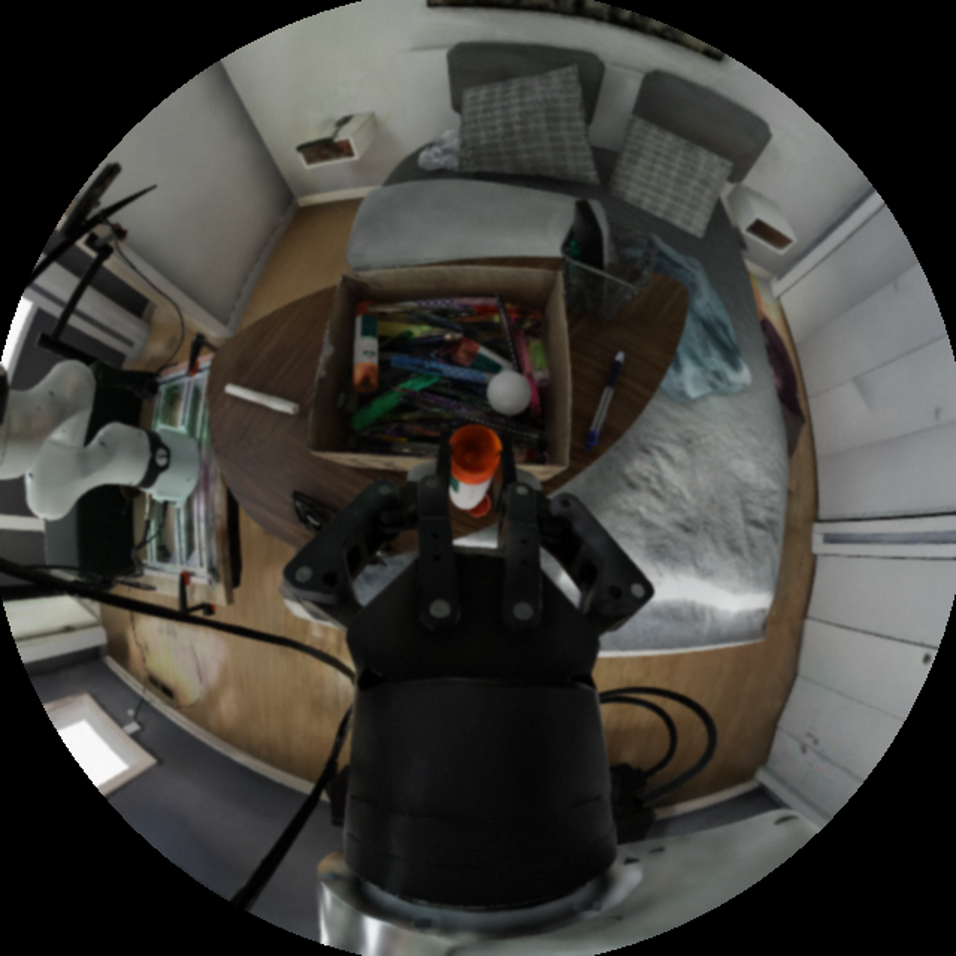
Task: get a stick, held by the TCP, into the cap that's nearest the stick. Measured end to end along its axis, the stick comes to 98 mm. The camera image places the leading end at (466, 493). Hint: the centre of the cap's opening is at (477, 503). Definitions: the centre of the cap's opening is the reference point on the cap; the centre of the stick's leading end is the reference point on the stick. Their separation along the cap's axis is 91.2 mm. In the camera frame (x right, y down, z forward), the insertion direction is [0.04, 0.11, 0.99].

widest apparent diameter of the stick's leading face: 31 px
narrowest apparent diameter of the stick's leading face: 30 px
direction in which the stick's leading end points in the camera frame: [-0.08, 0.27, 0.96]
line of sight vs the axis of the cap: 3°
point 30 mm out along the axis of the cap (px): (475, 502)
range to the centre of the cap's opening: 34.8 cm
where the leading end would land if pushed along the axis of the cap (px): (473, 499)
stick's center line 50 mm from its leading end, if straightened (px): (459, 488)
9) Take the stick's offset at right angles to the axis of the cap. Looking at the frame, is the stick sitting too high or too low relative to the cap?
Too high
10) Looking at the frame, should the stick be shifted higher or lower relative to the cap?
Lower
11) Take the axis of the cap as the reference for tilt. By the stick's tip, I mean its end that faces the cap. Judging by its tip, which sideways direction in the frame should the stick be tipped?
Right
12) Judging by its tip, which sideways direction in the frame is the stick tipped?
Left
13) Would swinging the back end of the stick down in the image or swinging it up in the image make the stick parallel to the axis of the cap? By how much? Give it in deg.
down, 9°
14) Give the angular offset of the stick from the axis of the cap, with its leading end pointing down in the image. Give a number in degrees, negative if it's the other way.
9
